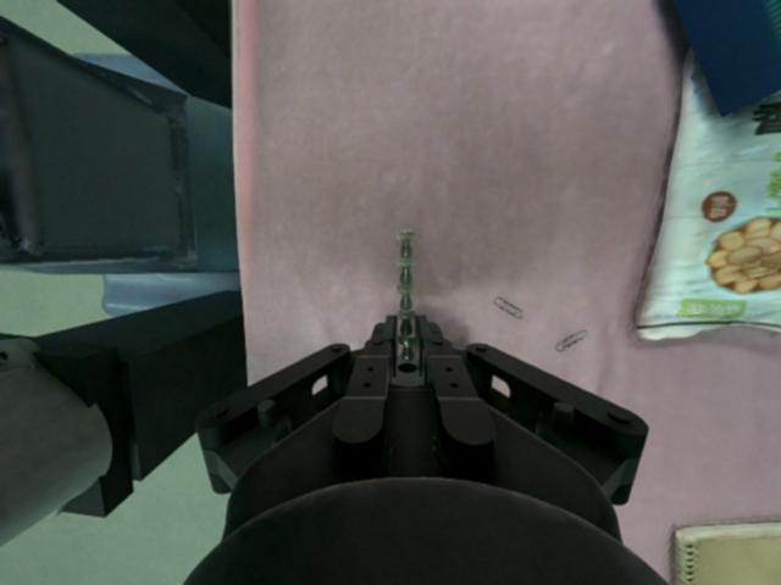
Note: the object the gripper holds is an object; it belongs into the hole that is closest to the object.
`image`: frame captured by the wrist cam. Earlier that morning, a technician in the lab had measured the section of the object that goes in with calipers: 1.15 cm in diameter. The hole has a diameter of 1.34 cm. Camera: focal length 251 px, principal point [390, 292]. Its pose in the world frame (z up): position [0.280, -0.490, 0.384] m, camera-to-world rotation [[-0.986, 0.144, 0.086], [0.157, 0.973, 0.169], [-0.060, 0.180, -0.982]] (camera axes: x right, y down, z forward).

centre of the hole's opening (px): [407, 367]
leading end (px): [407, 360]
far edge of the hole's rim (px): [407, 363]
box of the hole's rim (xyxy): [397, 363, 417, 372]
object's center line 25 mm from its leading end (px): [407, 321]
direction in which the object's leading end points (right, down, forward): [0.02, 1.00, 0.06]
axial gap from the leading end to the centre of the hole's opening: 7.0 mm
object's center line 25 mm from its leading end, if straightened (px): [407, 322]
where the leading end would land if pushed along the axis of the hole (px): [407, 370]

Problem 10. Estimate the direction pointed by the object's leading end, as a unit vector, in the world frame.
[0.13, 0.98, 0.12]

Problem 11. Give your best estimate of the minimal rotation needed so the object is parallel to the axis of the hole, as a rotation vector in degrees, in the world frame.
[-7, 1, 0]

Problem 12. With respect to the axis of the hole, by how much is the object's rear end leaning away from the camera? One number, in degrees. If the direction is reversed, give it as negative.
7

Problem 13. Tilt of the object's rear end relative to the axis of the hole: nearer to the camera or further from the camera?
further

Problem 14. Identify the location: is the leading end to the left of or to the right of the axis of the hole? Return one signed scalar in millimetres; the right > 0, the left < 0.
0.0

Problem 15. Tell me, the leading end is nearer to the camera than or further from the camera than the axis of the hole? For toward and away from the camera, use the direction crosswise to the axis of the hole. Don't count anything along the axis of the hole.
nearer

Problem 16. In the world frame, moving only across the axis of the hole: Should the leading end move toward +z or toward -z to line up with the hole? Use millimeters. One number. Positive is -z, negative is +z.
3.8
